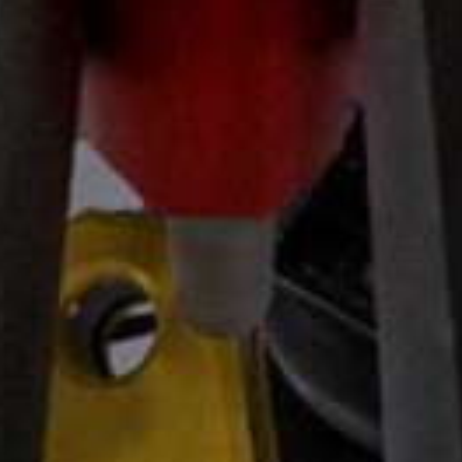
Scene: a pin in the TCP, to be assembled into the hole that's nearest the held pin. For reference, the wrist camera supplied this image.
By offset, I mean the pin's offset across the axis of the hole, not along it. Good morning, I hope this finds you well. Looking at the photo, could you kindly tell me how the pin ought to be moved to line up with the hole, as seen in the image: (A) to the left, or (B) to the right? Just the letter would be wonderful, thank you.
A
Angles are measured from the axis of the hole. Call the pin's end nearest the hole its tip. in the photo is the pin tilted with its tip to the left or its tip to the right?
left
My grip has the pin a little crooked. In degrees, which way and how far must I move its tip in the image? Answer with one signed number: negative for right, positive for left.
-8°
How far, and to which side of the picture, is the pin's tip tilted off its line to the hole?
8° to the left
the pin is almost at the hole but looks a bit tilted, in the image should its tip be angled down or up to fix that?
its tip should be angled up.
